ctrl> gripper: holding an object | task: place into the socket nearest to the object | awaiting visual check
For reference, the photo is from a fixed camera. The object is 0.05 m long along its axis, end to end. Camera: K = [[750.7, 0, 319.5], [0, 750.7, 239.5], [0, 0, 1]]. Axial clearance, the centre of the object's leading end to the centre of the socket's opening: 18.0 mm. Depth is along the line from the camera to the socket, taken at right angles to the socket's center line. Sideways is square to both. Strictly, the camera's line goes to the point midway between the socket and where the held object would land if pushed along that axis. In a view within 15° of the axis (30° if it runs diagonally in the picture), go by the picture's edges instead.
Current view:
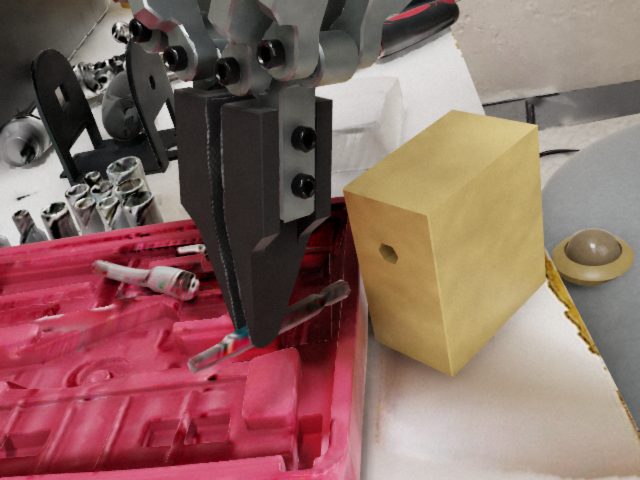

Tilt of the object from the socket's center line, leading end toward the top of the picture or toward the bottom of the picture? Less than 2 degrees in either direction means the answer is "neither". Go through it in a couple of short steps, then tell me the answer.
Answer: Leading end at [345, 287]
50 mm back along its center line: [190, 365]
If it were straight, that would be at [201, 405]
The difference has a component of 37.5 px toward the top of the picture
At about 4.37 px/mm, that's 37.5 / 4.37 = 8.6 mm
Its back end leans asin(8.6 / 50) = 10° that way, so its leading end points toward the bottom of the picture
Final answer: down
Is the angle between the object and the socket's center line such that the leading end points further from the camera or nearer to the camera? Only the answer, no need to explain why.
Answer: further
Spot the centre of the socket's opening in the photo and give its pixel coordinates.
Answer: [388, 253]
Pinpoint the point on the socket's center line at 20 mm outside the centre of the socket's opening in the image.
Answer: [340, 293]
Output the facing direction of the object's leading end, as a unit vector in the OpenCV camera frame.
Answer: [0.72, -0.31, 0.62]
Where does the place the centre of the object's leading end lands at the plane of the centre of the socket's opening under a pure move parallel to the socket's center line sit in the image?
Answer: [388, 252]
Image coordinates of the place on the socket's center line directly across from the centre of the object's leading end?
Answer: [345, 289]
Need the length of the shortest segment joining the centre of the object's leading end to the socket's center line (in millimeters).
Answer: 0.5 mm
